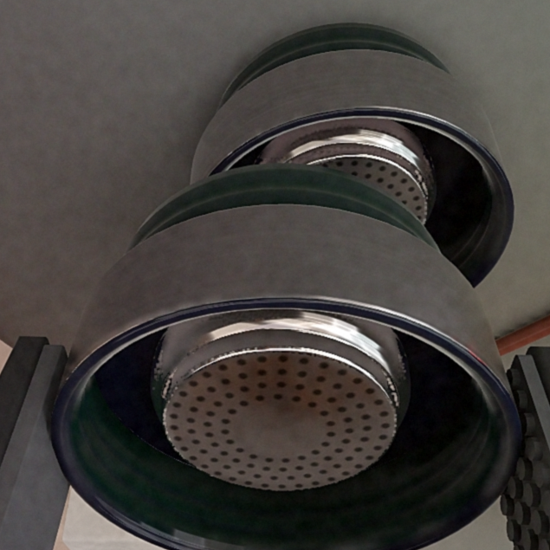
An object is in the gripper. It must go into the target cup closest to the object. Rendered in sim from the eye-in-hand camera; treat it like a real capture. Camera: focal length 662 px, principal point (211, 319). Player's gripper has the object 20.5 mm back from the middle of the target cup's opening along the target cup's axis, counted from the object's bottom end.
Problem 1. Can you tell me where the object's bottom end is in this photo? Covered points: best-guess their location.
(278, 299)
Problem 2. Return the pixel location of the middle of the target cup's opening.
(343, 245)
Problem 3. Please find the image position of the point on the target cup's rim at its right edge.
(503, 234)
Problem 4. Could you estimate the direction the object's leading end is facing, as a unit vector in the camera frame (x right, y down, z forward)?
[0.07, -0.70, 0.71]
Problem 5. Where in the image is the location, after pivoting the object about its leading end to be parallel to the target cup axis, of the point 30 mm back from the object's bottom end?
(279, 444)
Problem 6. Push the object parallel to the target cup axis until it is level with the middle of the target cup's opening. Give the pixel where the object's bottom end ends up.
(277, 223)
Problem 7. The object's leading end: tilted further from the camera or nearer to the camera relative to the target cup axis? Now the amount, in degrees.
Further, 8°
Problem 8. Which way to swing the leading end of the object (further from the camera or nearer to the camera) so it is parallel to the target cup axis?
Nearer
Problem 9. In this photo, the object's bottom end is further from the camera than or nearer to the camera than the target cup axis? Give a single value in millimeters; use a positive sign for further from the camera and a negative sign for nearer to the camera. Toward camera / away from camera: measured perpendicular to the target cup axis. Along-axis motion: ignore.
-8
